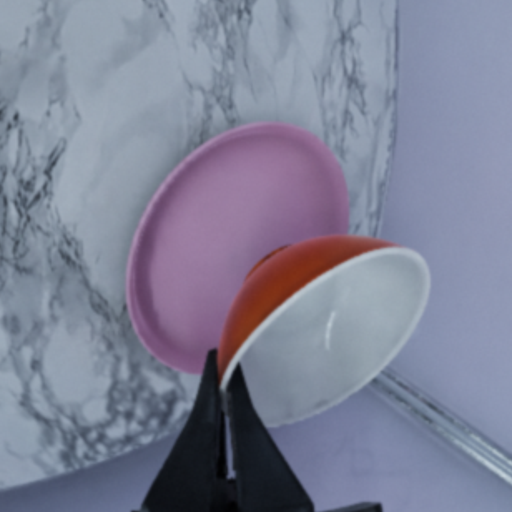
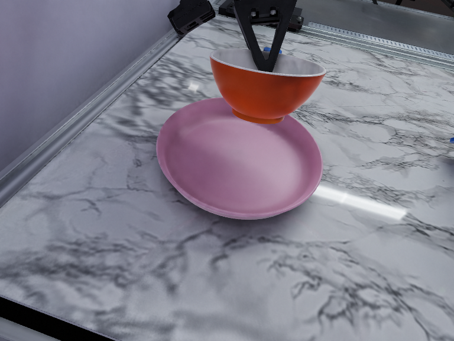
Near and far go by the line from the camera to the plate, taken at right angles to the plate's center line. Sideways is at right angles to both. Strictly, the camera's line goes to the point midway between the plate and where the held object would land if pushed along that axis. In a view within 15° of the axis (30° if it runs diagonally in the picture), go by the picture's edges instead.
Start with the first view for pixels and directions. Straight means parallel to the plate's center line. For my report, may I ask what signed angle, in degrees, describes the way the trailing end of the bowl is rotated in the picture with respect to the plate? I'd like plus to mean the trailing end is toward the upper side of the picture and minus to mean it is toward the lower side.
-13°
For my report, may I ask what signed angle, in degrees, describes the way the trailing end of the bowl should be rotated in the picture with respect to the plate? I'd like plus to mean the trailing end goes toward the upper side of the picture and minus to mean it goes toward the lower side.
+13°
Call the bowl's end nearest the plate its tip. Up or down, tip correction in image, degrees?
Down 13°
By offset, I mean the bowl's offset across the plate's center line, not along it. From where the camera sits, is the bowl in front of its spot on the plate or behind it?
in front
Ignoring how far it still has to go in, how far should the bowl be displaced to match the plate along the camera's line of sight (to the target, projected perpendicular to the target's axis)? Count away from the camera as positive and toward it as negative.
+17.7 mm
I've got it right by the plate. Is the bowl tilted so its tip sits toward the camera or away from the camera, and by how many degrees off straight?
Tip away from the camera, 8°
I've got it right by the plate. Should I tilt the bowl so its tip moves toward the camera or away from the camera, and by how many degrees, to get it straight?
Tip toward the camera, 8°
